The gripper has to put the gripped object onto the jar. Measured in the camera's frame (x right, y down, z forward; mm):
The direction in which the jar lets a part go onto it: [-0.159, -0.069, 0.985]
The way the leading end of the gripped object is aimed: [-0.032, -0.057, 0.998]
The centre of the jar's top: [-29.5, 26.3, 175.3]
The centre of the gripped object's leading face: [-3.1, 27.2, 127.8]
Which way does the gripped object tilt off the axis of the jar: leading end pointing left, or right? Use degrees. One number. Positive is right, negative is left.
7
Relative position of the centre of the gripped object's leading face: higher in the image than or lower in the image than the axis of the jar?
Higher
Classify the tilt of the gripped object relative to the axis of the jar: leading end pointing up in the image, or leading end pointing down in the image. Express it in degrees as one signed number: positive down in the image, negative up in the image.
1
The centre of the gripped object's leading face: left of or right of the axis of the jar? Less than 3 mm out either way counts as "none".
Right
